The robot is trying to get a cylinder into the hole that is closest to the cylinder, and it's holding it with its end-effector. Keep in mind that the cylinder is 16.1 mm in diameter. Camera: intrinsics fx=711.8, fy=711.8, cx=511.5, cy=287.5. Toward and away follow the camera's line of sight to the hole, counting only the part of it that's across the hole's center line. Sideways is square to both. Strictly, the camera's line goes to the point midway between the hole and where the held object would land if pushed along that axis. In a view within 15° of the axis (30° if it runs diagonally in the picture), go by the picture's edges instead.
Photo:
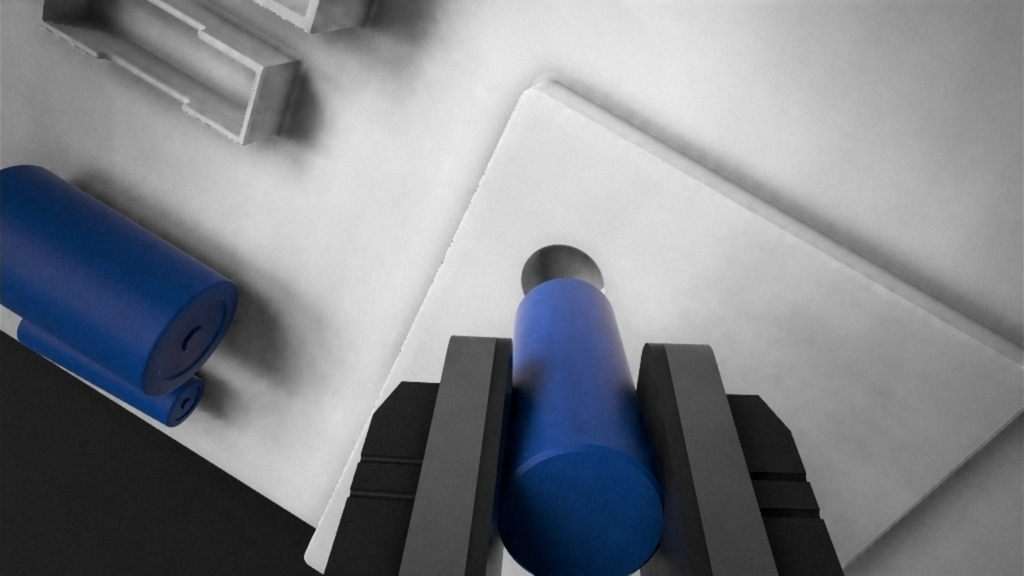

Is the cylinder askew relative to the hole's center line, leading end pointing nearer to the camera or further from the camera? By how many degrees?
Further, 12°

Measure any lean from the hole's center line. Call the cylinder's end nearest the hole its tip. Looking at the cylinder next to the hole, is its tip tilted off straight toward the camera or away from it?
Its tip is tilted off away from the camera.

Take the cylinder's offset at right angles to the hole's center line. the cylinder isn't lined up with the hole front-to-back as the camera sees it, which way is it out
forward, toward the camera

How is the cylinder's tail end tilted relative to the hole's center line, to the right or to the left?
Right

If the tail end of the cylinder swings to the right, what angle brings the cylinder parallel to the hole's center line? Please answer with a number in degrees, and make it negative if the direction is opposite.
-11

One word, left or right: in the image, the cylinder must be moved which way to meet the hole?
left

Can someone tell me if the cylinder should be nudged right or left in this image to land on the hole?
It should be nudged left.
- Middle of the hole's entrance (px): [562, 285]
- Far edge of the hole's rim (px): [544, 317]
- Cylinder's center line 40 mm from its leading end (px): [577, 466]
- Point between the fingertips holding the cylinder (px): [575, 442]
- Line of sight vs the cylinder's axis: 22°
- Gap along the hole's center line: 28.2 mm
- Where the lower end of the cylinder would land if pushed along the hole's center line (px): [599, 260]
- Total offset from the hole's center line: 9.5 mm
